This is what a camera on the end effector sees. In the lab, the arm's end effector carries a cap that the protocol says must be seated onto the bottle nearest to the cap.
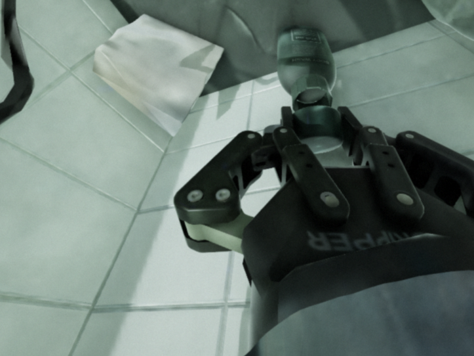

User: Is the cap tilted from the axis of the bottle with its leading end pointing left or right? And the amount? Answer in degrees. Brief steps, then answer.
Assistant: Leading end at (314, 117)
20 mm back along its center line: (316, 141)
If it were straight, that would be at (317, 136)
The difference has a component of 2.2 px left
At about 1.45 px/mm, that's 2.2 / 1.45 = 1.5 mm
Its back end leans asin(1.5 / 20) = 4° that way, so its leading end points right
Final answer: 4° right
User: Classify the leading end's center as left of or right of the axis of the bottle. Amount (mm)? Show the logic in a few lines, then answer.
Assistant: Leading end at (314, 117), bottle at (312, 103)
Gap along the axis ≈ 18.6 mm
Pushed straight on, it lands at (311, 102)
Its miss has a component of 0.4 px left
Scale that way ≈ 1.25 px/mm
Offset = 0.4 / 1.25 = 0.3 mm
Final answer: 0.3 mm left
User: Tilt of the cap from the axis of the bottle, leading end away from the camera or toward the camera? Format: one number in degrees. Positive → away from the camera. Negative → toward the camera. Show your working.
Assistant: If it were straight, the cap would be seen about 42° from end-on
It's seen about 61° from end-on
Its back end leans 61 - 42 = 19° away from the camera, so its leading end points toward the camera
Final answer: -19
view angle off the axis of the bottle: 39°
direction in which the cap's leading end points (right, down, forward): [0.00, -0.90, 0.43]
